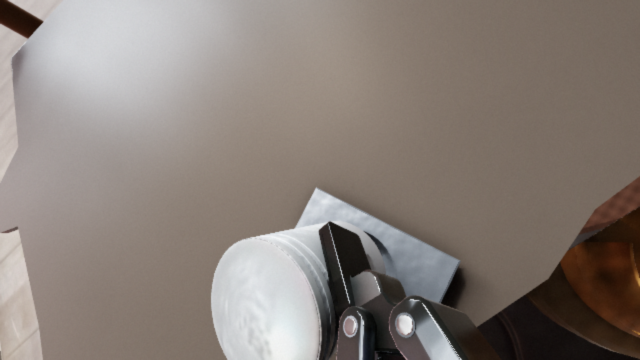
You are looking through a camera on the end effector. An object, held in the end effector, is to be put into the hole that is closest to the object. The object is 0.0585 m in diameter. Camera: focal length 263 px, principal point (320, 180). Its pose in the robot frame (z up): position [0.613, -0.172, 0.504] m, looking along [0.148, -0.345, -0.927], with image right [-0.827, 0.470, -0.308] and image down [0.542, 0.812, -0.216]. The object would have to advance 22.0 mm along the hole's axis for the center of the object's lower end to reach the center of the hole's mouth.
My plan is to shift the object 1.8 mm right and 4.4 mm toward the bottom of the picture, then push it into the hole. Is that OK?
No. Swing the object's back end 15° right and 9° toward the top of the picture, pivoting on its leading end. Then make that move, and guide it straight in.
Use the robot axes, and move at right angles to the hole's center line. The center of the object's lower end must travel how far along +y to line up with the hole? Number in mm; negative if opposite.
+4.7
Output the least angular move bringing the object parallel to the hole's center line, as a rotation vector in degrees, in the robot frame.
[1, -17, 0]
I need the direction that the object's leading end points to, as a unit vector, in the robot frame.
[-0.30, -0.01, -0.95]
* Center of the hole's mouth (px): (349, 273)
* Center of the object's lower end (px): (339, 269)
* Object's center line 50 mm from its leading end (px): (286, 298)
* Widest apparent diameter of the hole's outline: 94 px
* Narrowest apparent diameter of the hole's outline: 86 px
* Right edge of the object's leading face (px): (386, 274)
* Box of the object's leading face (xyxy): [300, 221, 386, 320]
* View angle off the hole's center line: 13°
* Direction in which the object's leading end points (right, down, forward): [0.54, 0.03, 0.84]
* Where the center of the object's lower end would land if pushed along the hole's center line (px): (347, 266)
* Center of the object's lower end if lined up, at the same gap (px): (342, 277)
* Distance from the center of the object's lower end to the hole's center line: 4.7 mm
